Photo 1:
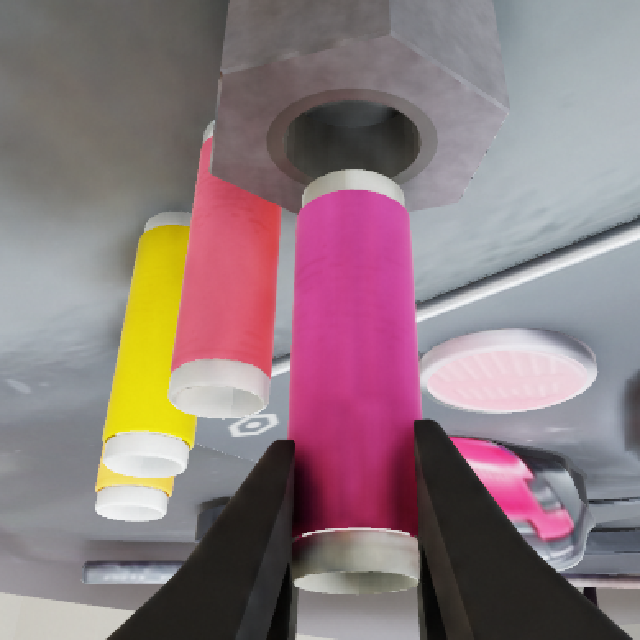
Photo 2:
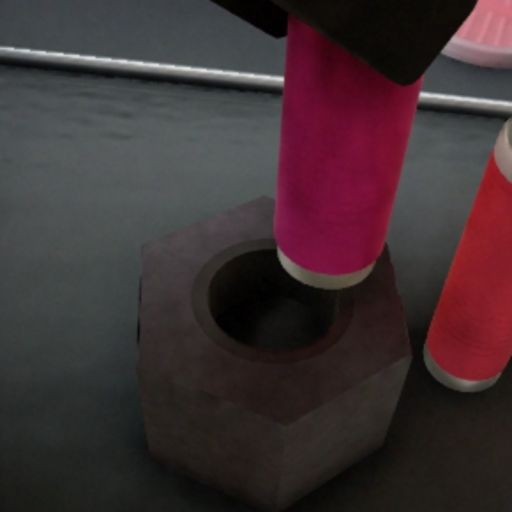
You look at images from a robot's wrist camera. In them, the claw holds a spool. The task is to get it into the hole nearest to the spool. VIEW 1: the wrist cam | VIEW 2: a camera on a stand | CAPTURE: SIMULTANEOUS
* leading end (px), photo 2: [326, 253]
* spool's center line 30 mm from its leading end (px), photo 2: [348, 108]
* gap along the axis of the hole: 1 mm
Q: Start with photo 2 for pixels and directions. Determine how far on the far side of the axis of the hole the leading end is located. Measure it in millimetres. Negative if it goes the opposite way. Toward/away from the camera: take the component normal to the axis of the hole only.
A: 10
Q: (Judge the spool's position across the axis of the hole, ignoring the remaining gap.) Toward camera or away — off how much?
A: 10 mm away from the camera.
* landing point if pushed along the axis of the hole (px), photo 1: [353, 193]
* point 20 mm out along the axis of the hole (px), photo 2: [281, 207]
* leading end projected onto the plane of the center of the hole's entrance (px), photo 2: [326, 257]
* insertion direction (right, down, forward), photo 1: [0.00, -0.79, 0.61]
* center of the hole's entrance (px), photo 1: [352, 145]
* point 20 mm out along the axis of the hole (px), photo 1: [352, 258]
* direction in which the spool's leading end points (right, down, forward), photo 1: [0.00, -0.79, 0.61]
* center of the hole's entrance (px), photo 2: [274, 297]
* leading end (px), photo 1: [353, 197]
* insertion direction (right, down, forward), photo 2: [-0.15, 0.61, 0.77]
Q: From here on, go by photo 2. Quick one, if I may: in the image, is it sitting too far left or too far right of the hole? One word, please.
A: right
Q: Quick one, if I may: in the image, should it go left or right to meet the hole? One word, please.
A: left
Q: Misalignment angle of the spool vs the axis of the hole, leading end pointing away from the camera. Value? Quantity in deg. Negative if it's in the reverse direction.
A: 0
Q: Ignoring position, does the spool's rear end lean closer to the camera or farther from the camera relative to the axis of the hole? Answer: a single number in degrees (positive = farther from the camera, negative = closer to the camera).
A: 0
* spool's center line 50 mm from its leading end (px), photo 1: [356, 519]
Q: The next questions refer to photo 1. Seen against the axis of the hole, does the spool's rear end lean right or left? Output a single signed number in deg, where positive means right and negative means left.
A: 0
